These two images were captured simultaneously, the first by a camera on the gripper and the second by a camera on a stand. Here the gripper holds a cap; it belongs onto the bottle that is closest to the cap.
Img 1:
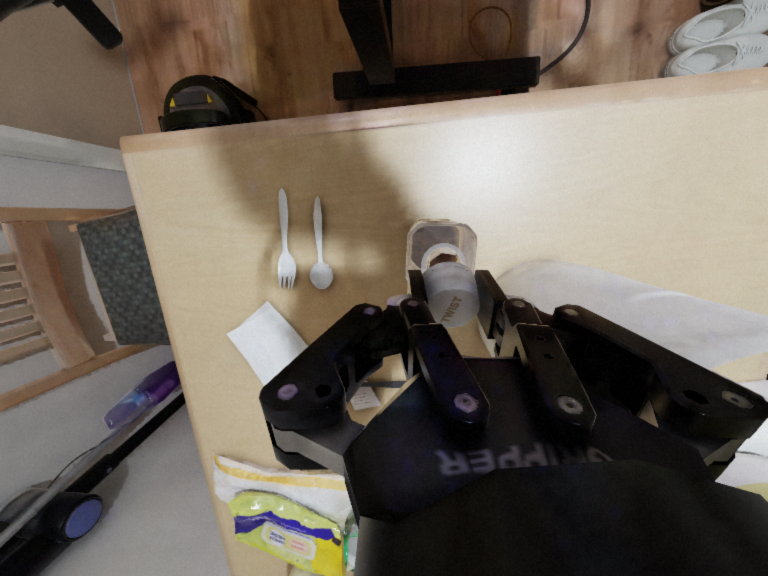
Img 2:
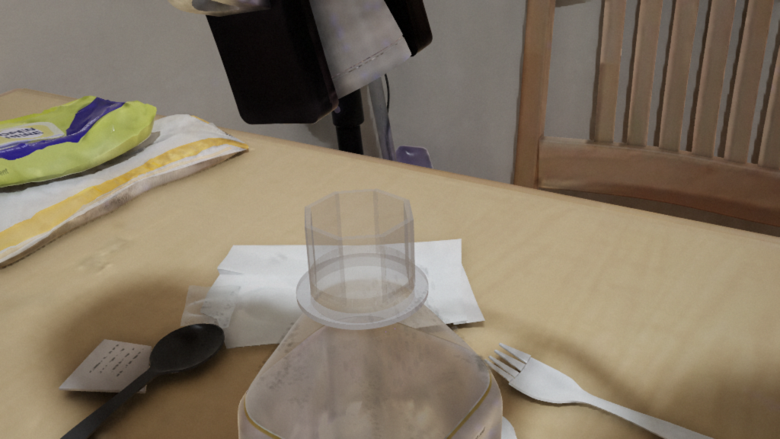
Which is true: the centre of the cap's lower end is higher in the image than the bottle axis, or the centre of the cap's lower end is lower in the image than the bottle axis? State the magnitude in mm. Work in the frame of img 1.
2.4 mm lower

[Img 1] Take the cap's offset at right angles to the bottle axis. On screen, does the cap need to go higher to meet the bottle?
Yes

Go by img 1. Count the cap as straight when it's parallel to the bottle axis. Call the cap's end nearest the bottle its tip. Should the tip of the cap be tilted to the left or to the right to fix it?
The tip should be tilted to the right.

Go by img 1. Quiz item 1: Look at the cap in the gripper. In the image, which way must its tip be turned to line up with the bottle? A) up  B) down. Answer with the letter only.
B

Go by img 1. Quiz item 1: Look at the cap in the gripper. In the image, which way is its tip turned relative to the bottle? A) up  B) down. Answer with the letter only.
A

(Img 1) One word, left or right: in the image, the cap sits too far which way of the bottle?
left

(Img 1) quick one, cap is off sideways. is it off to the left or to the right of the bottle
to the left
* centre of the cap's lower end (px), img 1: (446, 284)
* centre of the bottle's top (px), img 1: (445, 270)
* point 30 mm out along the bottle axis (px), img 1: (449, 280)
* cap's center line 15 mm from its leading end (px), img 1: (449, 301)
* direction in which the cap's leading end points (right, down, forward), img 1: [0.03, -0.65, 0.76]
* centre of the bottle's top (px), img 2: (358, 212)
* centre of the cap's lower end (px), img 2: (346, 86)
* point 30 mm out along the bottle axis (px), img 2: (350, 90)
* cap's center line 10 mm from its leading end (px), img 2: (325, 44)
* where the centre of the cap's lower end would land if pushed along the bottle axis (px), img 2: (353, 207)
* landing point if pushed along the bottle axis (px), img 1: (442, 273)
